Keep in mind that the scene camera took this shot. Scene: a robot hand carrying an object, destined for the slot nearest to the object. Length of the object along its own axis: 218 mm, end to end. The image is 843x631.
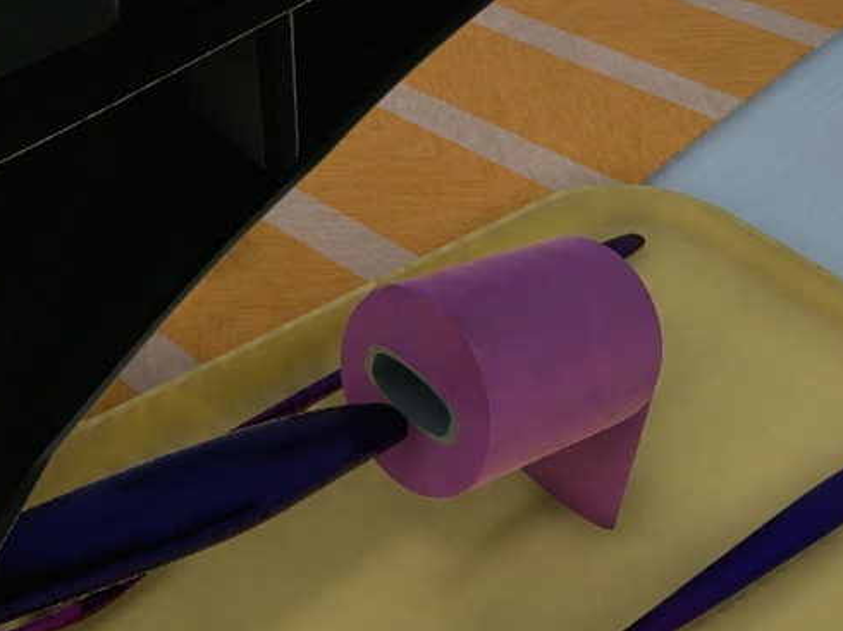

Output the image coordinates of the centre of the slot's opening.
[410, 394]

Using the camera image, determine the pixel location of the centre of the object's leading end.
[402, 416]

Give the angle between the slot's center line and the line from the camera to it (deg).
51°

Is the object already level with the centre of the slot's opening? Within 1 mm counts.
yes

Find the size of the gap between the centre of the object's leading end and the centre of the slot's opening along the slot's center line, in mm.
0.3 mm

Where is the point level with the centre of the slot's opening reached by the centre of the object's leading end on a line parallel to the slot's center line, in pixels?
[404, 416]

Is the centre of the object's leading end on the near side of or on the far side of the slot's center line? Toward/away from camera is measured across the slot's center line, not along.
far side

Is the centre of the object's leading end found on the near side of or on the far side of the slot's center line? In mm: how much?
far side, 3.6 mm

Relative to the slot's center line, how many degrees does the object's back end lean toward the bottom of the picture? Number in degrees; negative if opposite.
0

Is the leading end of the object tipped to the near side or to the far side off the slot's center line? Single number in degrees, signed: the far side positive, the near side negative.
-3

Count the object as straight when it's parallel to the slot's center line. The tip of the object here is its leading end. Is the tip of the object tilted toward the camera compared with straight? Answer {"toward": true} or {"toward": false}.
{"toward": true}
